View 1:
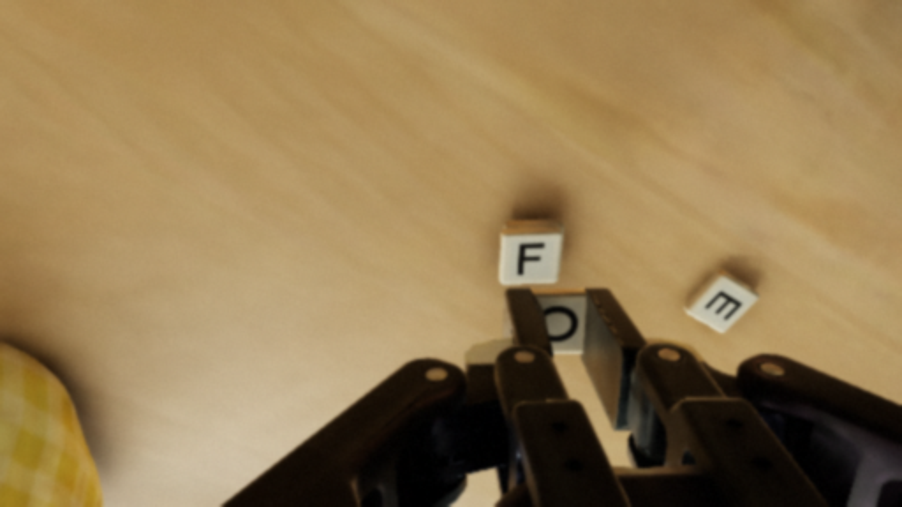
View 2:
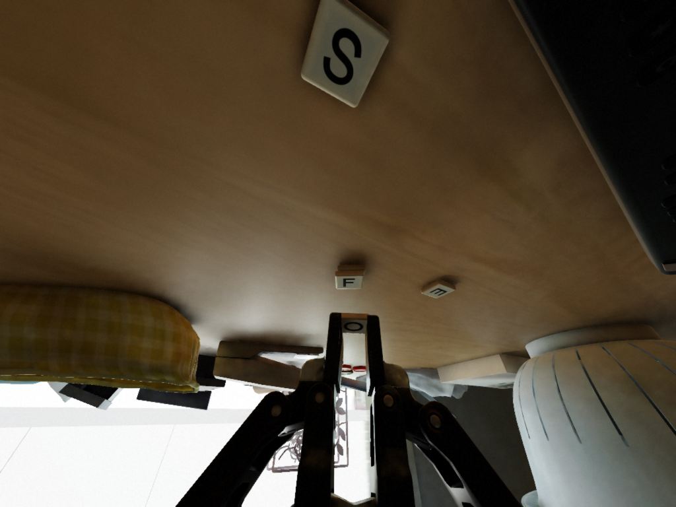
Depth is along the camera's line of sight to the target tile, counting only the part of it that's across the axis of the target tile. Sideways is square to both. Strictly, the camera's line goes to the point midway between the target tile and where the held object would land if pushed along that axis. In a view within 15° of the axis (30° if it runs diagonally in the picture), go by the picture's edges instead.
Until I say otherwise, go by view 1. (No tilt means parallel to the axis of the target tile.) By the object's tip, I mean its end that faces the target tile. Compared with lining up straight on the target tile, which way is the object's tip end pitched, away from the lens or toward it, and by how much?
Away from the lens, 11°
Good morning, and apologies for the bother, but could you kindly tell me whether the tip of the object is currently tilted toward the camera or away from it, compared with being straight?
Away
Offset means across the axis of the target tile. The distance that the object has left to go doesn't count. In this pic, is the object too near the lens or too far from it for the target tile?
Too far
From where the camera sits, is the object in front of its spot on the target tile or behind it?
behind
